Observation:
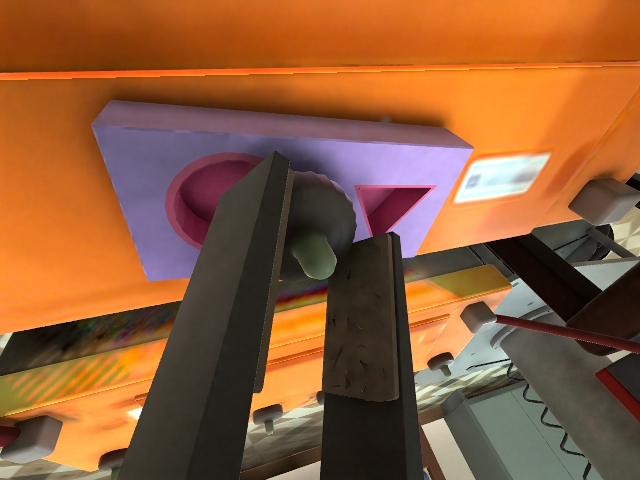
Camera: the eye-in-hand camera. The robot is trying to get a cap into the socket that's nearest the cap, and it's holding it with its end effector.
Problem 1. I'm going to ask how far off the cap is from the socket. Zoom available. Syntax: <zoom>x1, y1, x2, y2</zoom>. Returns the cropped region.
<zoom>80, 40, 440, 400</zoom>
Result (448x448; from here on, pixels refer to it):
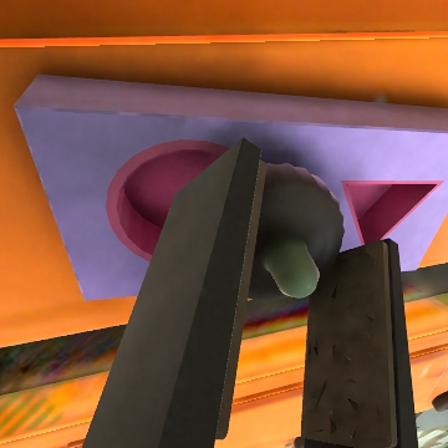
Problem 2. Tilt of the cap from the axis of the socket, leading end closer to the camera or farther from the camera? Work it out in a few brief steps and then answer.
Leading end at (269, 227)
20 mm back along its center line: (296, 274)
If it were straight, that would be at (289, 284)
The difference has a component of 7.2 px closer to the camera
At about 3.0 px/mm, that's 7.2 / 3.0 = 2.4 mm
Its tail end leans asin(2.4 / 20) = 7° that way, so its leading end points farther from the camera
Final answer: farther
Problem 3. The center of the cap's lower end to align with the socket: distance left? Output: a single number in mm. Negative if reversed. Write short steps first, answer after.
Leading end at (269, 227), socket at (195, 214)
Gap along the axis ≈ 11.4 mm
Pushed straight in, it lands at (261, 202)
Its miss has a component of 67.1 px right
Scale that way ≈ 3.65 px/mm
Offset = 67.1 / 3.65 = 18.4 mm
Final answer: +18.4
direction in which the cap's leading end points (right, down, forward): [-0.35, -0.55, 0.76]
